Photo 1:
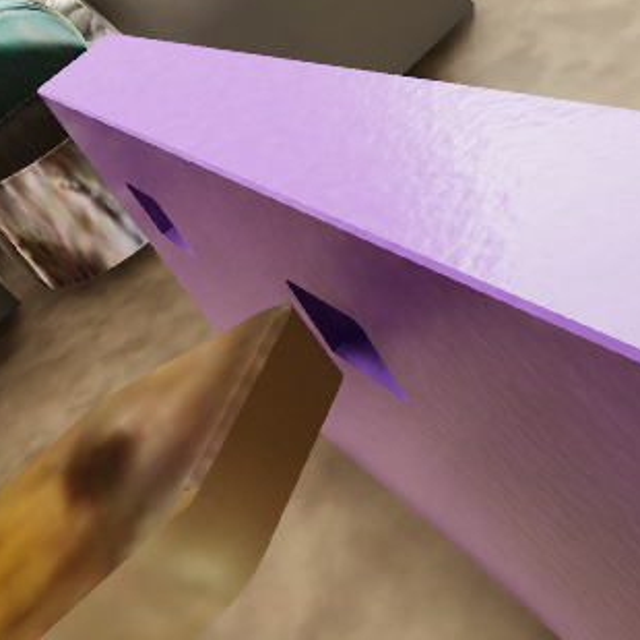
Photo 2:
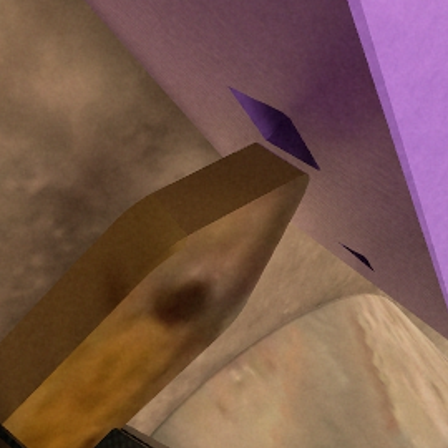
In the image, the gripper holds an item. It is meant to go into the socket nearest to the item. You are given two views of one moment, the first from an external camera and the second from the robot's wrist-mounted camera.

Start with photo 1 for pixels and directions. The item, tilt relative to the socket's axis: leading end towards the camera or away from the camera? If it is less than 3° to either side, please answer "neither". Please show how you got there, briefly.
If it were straight, the item would be seen about 79° from end-on
It's seen about 80° from end-on
Its back end leans 80 - 79 = 1° away from the camera, so its leading end points towards the camera
So: neither
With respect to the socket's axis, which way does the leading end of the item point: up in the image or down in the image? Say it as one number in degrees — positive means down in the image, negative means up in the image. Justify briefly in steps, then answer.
Leading end at [315, 335]
30 mm back along its center line: [140, 504]
If it were straight, that would be at [135, 497]
The difference has a component of 8.4 px down in the image
At about 8.4 px/mm, that's 8.4 / 8.4 = 1.0 mm
Its back end leans asin(1.0 / 30) = 2° that way, so its leading end points up in the image
So: -2
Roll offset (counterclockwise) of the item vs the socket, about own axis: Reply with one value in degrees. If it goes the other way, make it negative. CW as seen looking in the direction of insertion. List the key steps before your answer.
Across its leading end, its midline runs from [288, 298] to [341, 370]
Matched to the socket, that would run from [288, 299] to [341, 369]
So it's rolled about 1° counterclockwise
So: 1
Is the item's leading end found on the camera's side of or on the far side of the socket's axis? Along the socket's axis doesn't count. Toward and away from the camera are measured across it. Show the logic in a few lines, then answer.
Photo 1: leading end at [315, 335], socket at [344, 338]
Photo 2: leading end at [284, 159], socket at [275, 129]
Let g be the gap along the axis, d the offset away from photo 1's camera, and s the offset downward in photo 1
s ≈ -2.8 mm
In photo 1 it looks 2.4 mm out along the axis: 0.98 g + 0.21 d = 2.4
In photo 2 it looks 4.9 mm across the axis (right is positive): -0.98 d - 0.2 s = 4.9
Solving: g = 3.4 mm, d = -4.4 mm
So: Camera's side
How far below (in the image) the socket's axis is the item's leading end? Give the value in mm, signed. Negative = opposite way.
-2.8
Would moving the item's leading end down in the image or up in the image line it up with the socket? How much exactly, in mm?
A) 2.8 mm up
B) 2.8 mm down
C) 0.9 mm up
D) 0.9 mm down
B
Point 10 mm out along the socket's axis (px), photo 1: [288, 389]
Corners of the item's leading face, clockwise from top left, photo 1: [281, 294], [295, 303], [349, 375], [334, 365]
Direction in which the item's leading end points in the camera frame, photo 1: [0.73, -0.66, 0.15]
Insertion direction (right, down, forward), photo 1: [0.76, -0.63, 0.16]
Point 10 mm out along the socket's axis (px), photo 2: [238, 169]
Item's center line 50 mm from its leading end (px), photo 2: [98, 350]
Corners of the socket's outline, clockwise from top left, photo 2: [227, 85], [287, 114], [322, 173], [265, 140]
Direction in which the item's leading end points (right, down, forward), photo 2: [0.68, -0.73, -0.08]
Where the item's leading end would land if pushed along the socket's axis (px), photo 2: [297, 145]
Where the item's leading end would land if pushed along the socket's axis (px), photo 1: [335, 317]
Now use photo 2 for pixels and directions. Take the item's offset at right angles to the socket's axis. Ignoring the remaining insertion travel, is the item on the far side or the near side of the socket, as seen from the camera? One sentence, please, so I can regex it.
It is on the near side.
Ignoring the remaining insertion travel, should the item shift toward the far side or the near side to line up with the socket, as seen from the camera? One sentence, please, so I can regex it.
It should shift toward the far side.
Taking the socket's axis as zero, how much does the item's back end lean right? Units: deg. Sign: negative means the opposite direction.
-2
